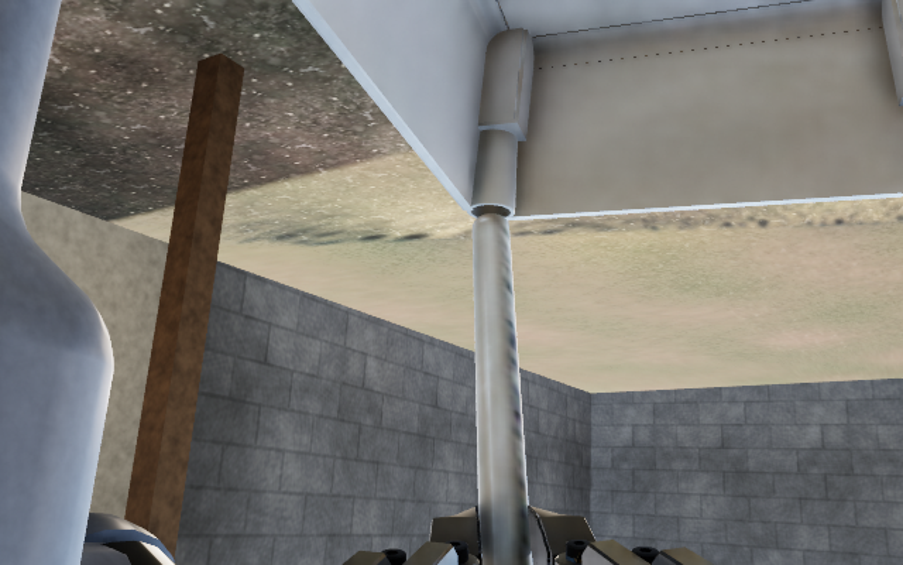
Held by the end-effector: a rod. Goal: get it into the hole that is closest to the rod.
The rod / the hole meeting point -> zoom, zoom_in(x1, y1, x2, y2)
zoom_in(400, 150, 580, 330)
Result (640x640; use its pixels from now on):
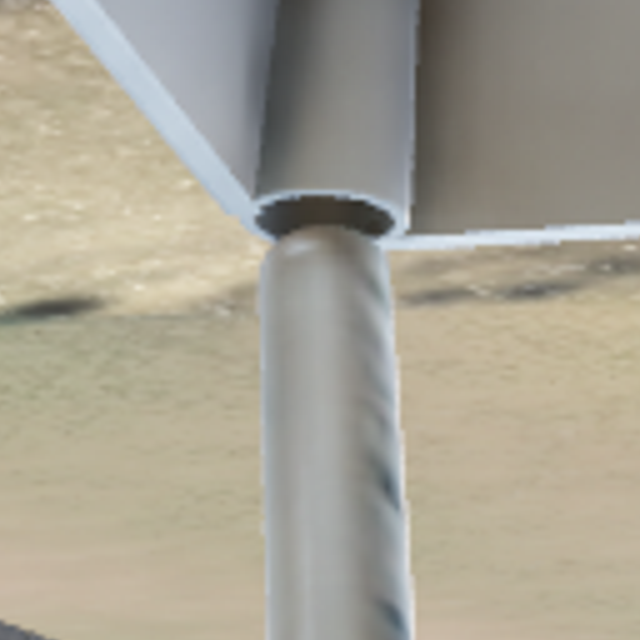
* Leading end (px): x=323, y=272
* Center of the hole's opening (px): x=323, y=221
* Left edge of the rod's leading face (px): x=258, y=272
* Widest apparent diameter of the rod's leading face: 131 px
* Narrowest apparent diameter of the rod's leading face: 95 px
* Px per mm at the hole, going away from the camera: 3.4
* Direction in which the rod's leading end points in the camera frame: [0.00, -0.74, 0.68]
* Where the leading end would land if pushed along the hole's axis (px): x=325, y=243

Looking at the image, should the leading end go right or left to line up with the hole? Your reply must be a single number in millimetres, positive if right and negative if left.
-0.2

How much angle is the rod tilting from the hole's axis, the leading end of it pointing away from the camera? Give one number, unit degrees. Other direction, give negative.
27

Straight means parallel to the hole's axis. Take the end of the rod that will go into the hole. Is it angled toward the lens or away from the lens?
Away from the lens

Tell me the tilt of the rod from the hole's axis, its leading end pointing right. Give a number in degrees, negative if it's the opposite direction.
-4

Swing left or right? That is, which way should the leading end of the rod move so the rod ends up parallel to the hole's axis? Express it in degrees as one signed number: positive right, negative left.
4

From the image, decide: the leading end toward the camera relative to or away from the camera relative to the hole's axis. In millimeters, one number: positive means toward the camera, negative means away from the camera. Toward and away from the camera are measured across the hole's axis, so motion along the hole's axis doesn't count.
-6.7
